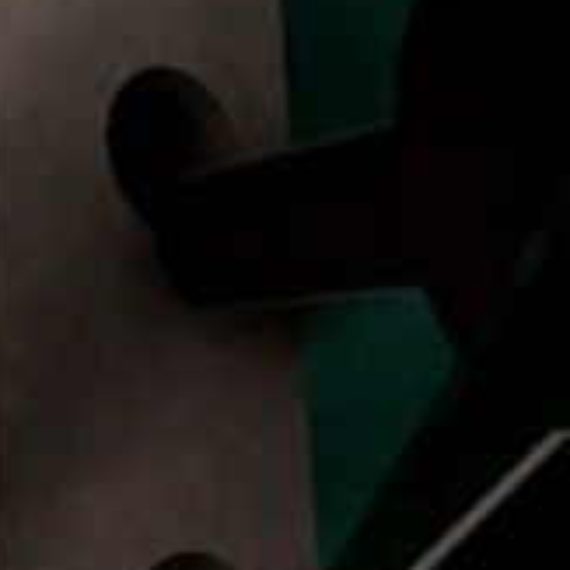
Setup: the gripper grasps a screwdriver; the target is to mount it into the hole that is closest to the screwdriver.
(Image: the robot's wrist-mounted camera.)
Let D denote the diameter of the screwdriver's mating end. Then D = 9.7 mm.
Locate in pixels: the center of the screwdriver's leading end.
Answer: (202, 242)

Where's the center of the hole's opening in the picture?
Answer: (176, 153)

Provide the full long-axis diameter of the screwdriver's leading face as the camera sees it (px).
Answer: 141 px

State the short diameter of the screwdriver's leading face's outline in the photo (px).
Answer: 93 px

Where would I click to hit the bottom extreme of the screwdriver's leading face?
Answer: (220, 309)

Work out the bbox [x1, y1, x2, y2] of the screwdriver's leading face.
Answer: [154, 172, 249, 312]

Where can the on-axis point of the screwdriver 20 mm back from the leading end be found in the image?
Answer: (470, 194)

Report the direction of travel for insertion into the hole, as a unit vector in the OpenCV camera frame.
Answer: [-0.68, 0.36, 0.64]

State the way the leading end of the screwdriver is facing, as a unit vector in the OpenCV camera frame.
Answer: [-0.77, 0.23, 0.60]

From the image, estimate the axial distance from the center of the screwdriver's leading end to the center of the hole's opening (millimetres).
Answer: 1.4 mm

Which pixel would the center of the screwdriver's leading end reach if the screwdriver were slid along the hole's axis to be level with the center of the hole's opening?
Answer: (187, 247)

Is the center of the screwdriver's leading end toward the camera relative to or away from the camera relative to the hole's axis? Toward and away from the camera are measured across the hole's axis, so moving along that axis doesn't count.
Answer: Toward

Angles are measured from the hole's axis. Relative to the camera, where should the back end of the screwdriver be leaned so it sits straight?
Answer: Toward the camera

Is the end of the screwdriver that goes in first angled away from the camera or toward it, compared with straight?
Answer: toward
